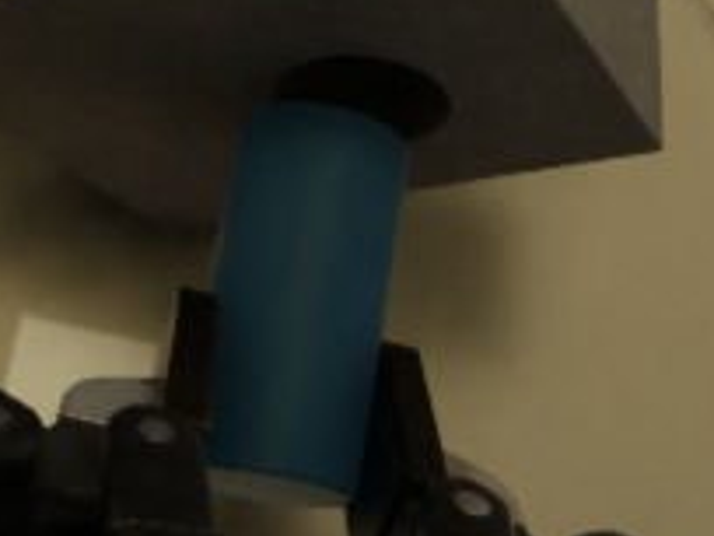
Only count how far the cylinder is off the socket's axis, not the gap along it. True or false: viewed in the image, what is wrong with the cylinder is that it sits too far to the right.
False
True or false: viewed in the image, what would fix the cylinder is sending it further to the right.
True
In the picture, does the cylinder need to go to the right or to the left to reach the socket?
It needs to go to the right.
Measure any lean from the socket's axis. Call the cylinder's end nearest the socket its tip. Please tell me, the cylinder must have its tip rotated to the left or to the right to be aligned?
To the left.
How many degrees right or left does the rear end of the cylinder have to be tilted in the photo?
3° right.
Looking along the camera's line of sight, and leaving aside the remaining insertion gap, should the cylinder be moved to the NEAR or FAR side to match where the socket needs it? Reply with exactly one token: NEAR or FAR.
NEAR
